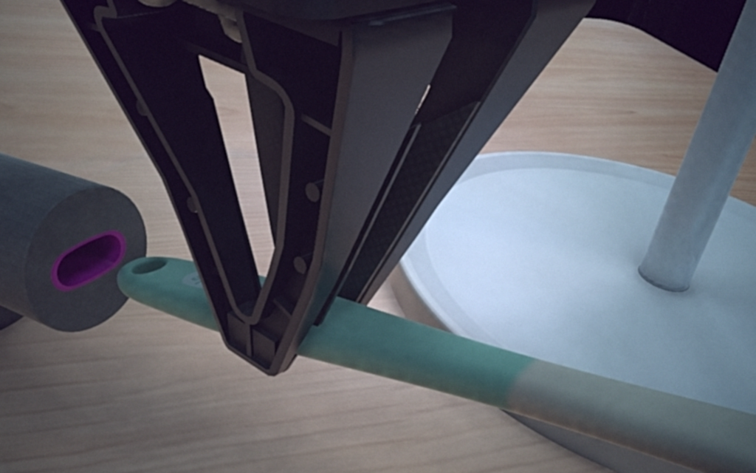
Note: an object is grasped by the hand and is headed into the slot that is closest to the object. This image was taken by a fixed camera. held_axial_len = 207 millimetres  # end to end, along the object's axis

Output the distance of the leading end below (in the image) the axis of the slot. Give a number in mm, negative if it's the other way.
-0.8

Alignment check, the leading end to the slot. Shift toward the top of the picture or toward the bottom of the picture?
Down

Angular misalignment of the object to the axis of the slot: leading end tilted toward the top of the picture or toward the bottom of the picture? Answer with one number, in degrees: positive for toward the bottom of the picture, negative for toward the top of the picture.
+3

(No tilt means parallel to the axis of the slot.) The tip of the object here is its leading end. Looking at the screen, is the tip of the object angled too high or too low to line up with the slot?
Too low

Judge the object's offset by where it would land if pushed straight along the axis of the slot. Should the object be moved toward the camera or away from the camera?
toward the camera

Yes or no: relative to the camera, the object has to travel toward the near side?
Yes

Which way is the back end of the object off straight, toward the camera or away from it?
Toward the camera, by 8°.

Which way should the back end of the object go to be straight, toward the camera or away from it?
Away from the camera, by 8°.
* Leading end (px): [129, 271]
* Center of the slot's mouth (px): [89, 260]
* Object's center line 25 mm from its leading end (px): [200, 291]
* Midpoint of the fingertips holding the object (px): [282, 329]
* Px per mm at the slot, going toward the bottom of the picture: 4.4
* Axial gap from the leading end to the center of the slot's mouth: 10.5 mm
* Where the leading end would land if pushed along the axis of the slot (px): [98, 259]
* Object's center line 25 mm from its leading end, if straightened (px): [209, 301]
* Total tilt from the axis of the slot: 8 deg
